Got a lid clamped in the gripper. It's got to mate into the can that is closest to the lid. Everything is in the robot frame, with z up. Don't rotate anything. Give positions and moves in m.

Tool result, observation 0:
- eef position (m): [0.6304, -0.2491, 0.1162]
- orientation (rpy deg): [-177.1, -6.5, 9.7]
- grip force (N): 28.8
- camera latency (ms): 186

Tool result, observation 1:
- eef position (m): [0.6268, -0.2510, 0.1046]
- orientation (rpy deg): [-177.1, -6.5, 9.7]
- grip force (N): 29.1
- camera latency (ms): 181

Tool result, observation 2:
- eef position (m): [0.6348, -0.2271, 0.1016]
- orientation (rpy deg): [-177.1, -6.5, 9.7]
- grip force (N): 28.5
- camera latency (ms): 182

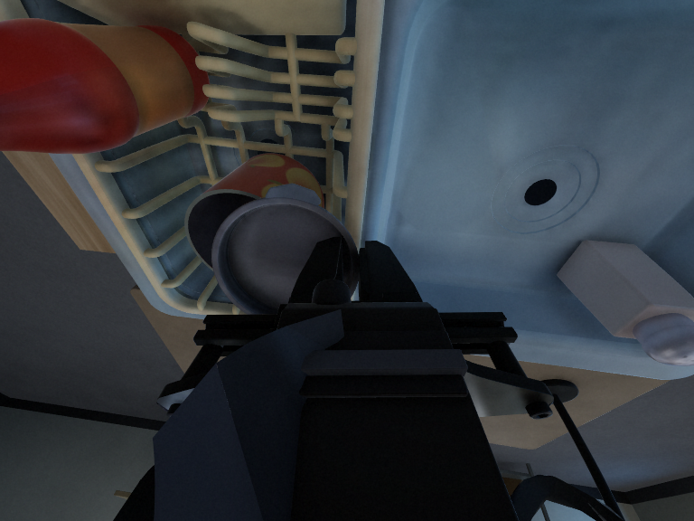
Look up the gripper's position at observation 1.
[0.6268, -0.2510, 0.1046]
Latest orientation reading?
[-177.1, -6.5, 9.7]
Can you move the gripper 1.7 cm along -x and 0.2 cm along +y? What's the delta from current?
[-0.0170, 0.0020, 0.0000]
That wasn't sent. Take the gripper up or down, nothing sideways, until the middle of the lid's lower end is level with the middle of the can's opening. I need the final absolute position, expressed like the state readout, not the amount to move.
[0.6348, -0.2271, 0.0918]
